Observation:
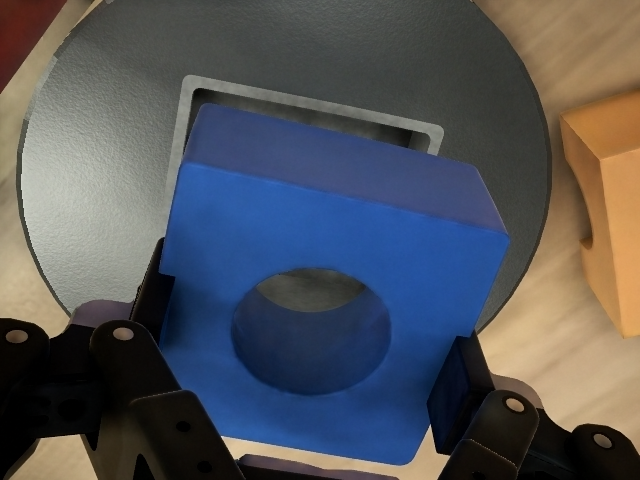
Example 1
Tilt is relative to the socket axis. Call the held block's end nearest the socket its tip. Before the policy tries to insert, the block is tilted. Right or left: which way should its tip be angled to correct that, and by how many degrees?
Left, 3 degrees
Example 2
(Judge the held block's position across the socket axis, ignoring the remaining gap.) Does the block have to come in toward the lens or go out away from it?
out
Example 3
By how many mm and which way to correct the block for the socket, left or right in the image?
5 mm left
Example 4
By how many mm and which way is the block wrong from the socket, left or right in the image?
5 mm right
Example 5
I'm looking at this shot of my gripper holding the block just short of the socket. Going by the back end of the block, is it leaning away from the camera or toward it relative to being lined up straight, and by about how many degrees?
Toward the camera, 2°
